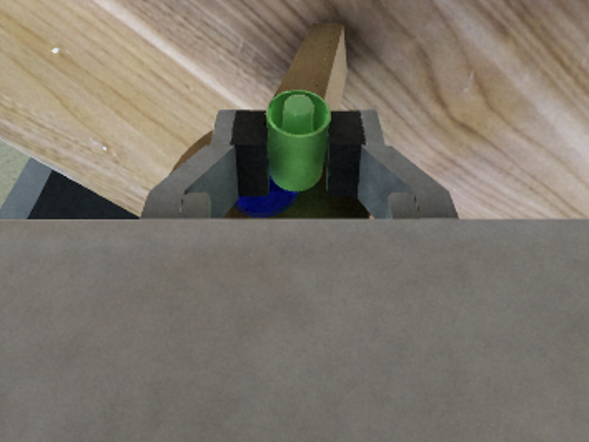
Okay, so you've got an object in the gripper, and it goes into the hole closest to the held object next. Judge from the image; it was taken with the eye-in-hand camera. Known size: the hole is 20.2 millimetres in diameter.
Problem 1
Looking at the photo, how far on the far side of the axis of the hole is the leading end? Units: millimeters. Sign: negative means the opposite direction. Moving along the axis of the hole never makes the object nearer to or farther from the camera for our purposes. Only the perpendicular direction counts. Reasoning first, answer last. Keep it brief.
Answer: Leading end at [295, 168], hole at [265, 184]
Gap along the axis ≈ 6.3 mm
Pushed straight in, it lands at [298, 182]
Its miss has a component of 6.2 px to the near side
Scale that way ≈ 2.67 px/mm
Offset = 6.2 / 2.67 = 2.3 mm
=> -2.3
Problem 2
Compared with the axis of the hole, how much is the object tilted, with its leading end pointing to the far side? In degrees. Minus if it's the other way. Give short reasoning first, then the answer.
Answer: If it were straight, the object would be seen about 41° from end-on
It's seen about 37° from end-on
Its rear end leans 41 - 37 = 4° to the near side, so its leading end points to the far side
=> 4
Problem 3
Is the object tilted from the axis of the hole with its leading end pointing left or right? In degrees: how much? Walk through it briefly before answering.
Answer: Leading end at [295, 168]
20 mm back along its center line: [297, 122]
If it were straight, that would be at [286, 119]
The difference has a component of 10.4 px right
At about 3.67 px/mm, that's 10.4 / 3.67 = 2.8 mm
Its rear end leans asin(2.8 / 20) = 8° that way, so its leading end points left
=> 8° left
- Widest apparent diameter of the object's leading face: 54 px
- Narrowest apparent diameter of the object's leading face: 45 px
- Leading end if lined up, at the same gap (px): [262, 170]
